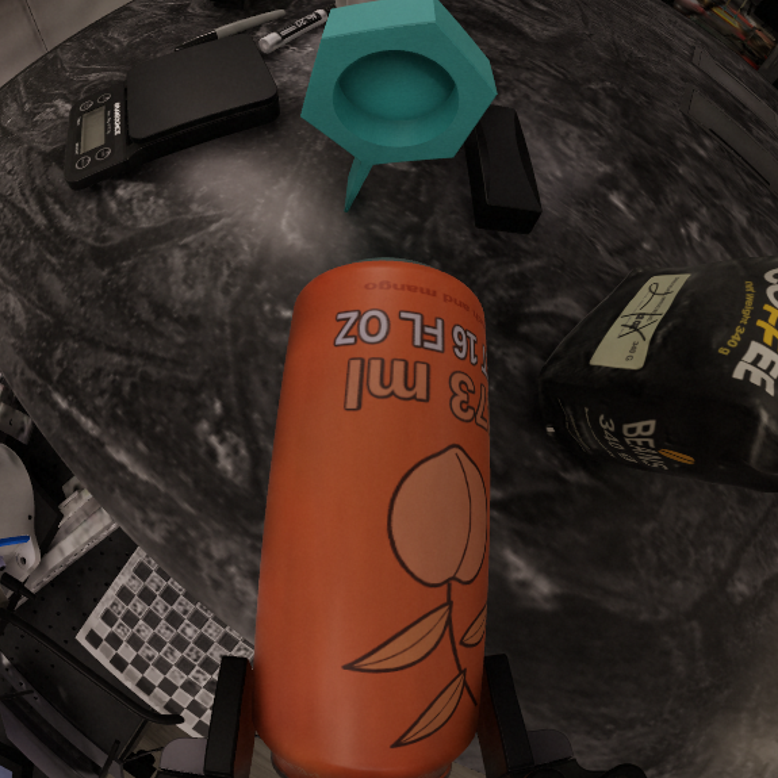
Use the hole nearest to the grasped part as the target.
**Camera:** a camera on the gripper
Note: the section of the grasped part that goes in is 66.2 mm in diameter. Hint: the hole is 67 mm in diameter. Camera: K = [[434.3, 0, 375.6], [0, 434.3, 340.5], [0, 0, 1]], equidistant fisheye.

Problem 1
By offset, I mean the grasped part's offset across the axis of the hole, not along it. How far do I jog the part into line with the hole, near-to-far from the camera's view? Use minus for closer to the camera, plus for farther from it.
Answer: +6.1 mm

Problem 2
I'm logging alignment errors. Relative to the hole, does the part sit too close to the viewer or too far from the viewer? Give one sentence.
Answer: It sits too close to the viewer.

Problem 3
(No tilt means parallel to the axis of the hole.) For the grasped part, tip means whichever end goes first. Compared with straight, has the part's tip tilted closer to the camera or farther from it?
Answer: Farther from the camera.

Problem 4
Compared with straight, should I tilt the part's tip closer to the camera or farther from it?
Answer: Closer to the camera.
